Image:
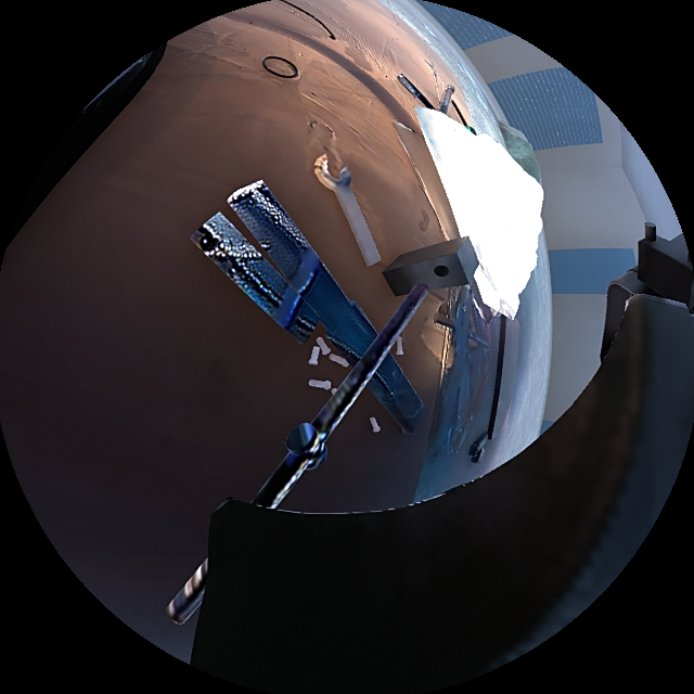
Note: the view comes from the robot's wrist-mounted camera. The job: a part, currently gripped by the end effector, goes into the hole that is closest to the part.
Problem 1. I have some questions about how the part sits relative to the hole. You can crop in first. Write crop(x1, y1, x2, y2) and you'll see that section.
crop(380, 250, 490, 360)
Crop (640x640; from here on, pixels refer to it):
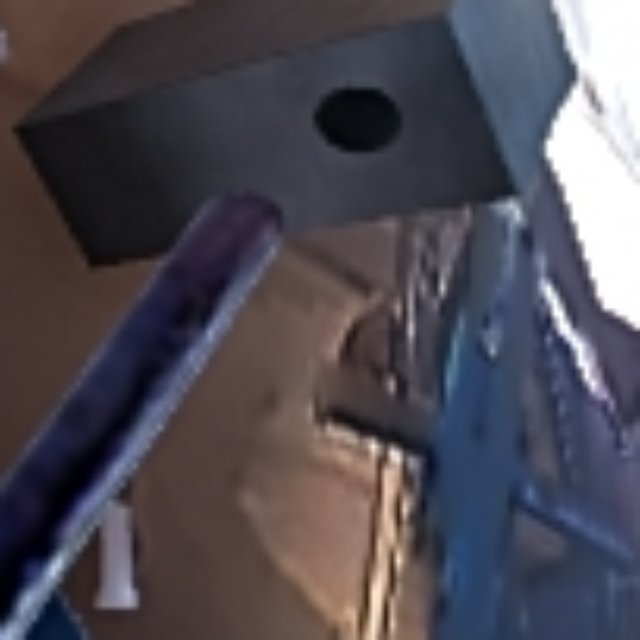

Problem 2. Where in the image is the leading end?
(243, 219)

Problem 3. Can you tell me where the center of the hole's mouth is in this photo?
(357, 120)

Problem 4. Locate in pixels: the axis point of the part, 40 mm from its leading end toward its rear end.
(65, 488)

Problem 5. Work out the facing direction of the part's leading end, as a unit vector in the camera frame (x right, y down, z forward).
[0.54, -0.67, 0.51]

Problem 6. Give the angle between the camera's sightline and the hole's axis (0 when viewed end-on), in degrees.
35°

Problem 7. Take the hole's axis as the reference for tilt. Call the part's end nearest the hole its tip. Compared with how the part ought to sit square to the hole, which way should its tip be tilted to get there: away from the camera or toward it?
Toward it

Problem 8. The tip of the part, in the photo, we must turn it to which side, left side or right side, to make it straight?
right

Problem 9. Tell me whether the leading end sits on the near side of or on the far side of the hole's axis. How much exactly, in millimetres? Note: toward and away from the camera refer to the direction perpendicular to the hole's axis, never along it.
far side, 3.2 mm

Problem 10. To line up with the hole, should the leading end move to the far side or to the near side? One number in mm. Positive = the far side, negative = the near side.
-3.2
